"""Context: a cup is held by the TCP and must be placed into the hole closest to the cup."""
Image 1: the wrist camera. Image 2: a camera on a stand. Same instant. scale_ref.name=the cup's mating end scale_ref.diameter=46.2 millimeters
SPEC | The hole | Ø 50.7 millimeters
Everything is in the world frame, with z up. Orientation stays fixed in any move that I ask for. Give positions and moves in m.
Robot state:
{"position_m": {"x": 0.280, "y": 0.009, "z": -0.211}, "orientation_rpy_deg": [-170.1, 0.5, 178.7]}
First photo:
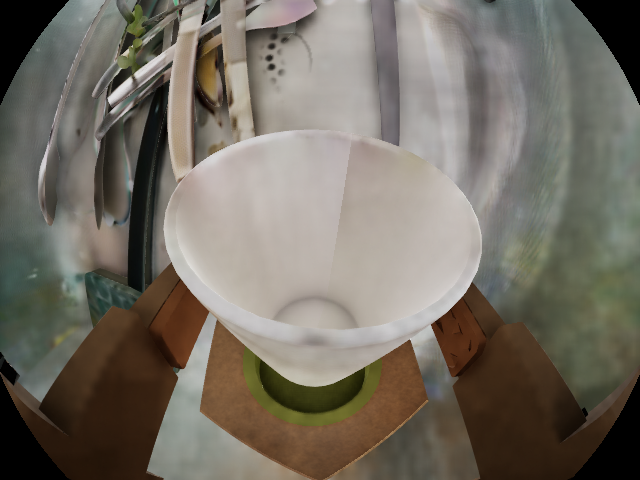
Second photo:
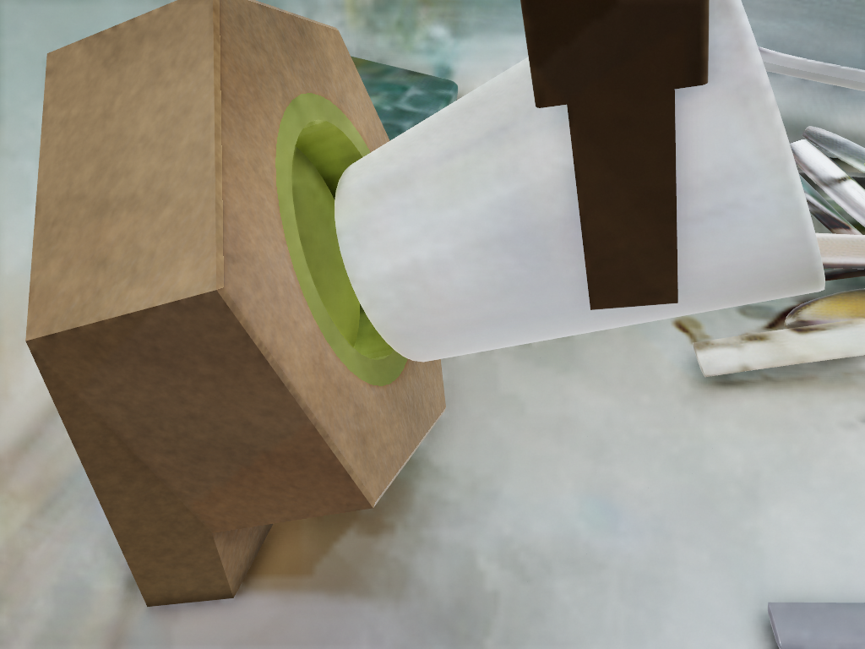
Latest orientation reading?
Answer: [-170.1, 0.5, 178.7]
